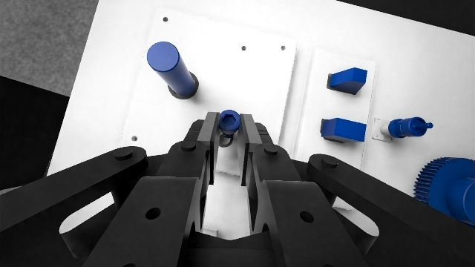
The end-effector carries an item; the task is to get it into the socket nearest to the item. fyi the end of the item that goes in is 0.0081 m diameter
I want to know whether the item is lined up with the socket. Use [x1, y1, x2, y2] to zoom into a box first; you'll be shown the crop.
[190, 80, 290, 180]
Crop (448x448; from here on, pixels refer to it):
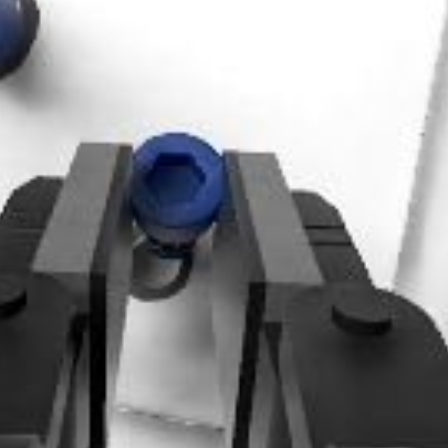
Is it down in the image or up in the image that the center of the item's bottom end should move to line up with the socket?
down
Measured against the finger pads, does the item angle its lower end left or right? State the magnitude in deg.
0°
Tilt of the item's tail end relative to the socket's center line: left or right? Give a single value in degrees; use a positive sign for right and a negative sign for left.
1
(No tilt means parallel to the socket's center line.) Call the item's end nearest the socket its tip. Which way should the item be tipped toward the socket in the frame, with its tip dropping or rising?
rising
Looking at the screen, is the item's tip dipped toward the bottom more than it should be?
Yes
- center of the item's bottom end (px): (171, 236)
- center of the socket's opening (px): (153, 261)
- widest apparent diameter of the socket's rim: 55 px
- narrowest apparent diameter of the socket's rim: 54 px
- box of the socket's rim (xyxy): [126, 234, 181, 288]
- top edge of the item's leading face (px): (171, 211)
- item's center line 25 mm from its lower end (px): (175, 187)
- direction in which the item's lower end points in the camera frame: [-0.07, 0.25, 0.97]
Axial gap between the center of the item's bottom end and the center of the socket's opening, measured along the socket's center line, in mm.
Unclear from nearly end-on: probably 0 to 6 mm. A look from the side would settle it.
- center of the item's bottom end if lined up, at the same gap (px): (153, 260)
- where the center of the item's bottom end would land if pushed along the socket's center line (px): (171, 237)
